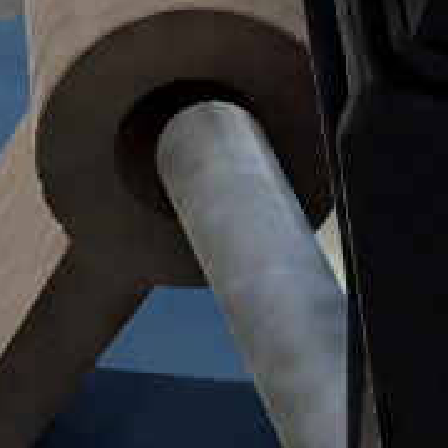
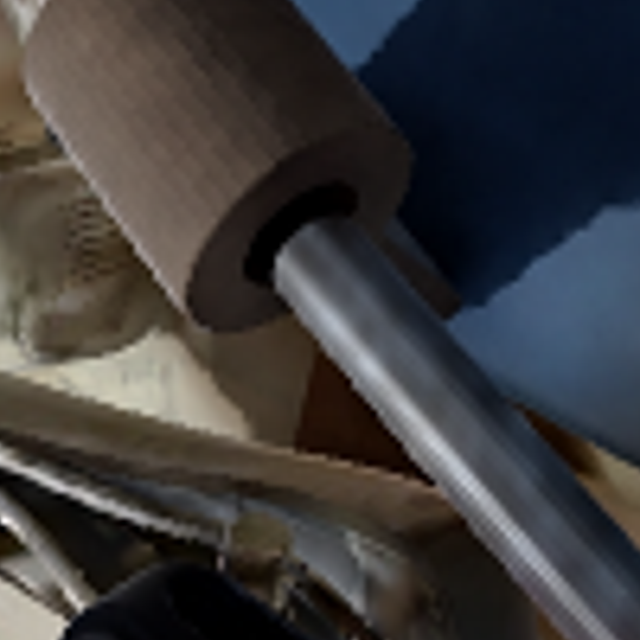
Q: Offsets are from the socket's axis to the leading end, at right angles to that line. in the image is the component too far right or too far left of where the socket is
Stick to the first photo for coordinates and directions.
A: too far right
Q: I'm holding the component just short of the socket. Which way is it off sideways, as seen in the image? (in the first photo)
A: Right.
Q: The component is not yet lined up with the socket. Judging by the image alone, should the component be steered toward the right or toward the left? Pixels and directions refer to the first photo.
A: Toward the left
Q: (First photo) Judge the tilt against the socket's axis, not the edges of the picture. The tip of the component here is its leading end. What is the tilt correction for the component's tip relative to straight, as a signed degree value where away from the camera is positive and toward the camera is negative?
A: -5°
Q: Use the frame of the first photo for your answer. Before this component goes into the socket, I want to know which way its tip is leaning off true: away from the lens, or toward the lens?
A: Away from the lens
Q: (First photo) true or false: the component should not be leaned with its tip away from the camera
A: true
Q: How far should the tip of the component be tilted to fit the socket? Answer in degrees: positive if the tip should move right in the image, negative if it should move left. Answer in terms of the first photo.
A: +7°
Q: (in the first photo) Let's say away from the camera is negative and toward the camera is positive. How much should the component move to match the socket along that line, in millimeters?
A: -1.9 mm
